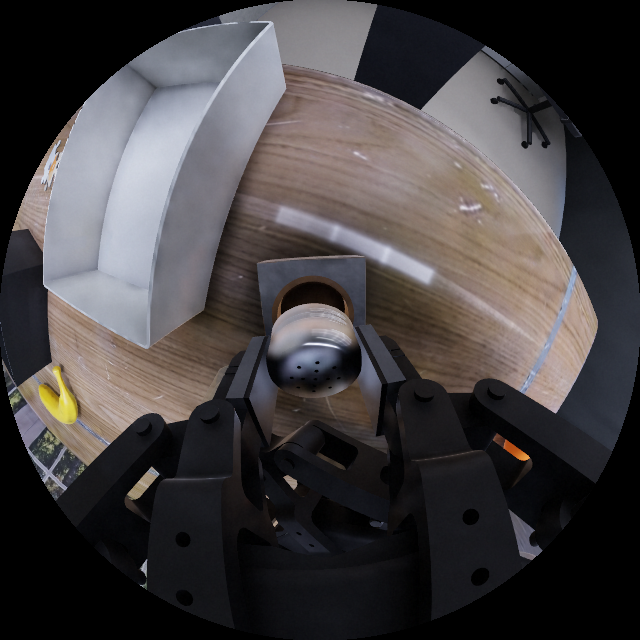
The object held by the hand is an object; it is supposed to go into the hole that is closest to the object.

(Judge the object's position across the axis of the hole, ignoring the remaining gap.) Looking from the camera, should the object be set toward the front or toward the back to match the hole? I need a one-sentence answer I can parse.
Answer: It should be set toward the front.

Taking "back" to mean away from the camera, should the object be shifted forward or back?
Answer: forward

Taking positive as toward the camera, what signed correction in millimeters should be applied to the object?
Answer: +1.7 mm

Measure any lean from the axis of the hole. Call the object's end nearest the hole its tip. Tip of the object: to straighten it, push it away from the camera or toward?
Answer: Away

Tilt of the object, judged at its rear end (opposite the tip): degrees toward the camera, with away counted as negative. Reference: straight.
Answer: -19°

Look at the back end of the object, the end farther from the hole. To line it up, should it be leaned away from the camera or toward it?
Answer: Toward it
